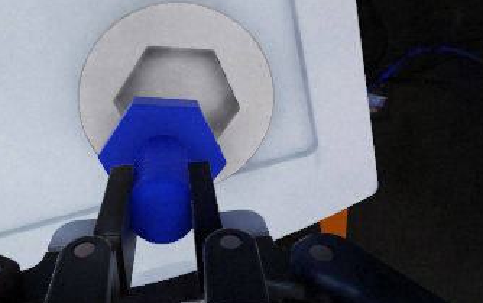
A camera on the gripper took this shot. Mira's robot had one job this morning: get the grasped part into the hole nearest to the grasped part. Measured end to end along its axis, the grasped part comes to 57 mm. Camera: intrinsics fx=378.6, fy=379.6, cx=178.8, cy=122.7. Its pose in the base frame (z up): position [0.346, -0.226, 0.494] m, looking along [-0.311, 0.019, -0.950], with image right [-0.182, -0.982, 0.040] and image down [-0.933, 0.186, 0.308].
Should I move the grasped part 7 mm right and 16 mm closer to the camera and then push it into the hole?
Yes. It's already straight, so go ahead.
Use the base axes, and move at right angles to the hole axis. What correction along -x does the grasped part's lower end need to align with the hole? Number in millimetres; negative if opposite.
-15
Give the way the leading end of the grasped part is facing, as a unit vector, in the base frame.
[-0.01, 0.00, -1.00]
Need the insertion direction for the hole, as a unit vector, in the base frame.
[0.00, 0.00, -1.00]
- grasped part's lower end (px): [162, 148]
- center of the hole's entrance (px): [177, 104]
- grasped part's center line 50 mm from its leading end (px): [163, 206]
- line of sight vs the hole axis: 15 degrees
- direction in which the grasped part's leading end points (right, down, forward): [-0.04, -0.30, 0.95]
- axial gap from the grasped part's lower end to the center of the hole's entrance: 11 mm
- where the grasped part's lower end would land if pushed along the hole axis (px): [162, 139]
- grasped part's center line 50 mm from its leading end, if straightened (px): [162, 207]
